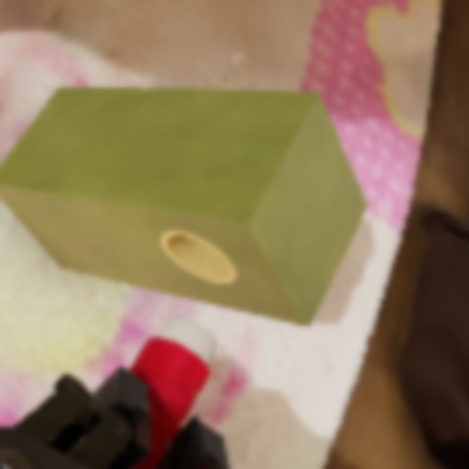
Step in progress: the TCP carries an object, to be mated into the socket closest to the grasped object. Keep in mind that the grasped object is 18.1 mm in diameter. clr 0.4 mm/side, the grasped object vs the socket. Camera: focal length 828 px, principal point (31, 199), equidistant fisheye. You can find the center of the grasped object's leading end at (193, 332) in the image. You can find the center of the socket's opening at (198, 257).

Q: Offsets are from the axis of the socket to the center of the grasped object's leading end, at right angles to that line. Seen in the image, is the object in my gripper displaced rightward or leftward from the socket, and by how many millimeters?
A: Rightward, 8.6 mm

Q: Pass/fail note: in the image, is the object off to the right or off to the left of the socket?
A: Off to the right
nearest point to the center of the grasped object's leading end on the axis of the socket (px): (160, 320)
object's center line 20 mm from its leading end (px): (153, 399)
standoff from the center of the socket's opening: 20.4 mm
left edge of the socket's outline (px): (167, 240)

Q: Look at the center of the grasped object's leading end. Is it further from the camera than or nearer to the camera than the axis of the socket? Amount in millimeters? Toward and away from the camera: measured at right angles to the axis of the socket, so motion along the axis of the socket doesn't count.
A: Unclear from this view: somewhere between 13.0 mm nearer and 3.0 mm nearer. I'd look again from closer, or from another side.

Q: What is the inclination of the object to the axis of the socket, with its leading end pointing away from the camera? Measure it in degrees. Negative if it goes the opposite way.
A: 0.3
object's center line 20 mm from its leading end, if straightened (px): (153, 399)
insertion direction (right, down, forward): [0.54, -0.76, 0.36]
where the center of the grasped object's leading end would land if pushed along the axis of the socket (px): (230, 267)
